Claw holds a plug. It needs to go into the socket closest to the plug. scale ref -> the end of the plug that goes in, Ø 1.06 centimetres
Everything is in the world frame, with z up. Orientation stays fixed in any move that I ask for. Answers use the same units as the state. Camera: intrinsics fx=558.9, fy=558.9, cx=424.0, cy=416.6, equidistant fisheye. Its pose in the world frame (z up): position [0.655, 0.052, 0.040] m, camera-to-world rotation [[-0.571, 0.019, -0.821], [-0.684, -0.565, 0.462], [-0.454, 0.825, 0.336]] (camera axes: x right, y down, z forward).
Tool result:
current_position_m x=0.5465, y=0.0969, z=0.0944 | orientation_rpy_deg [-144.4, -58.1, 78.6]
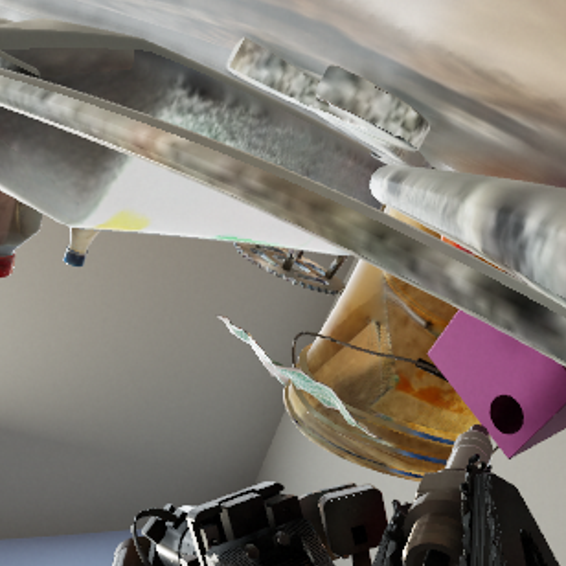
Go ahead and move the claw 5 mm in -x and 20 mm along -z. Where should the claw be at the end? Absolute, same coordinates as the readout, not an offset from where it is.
x=0.5415, y=0.0969, z=0.0744
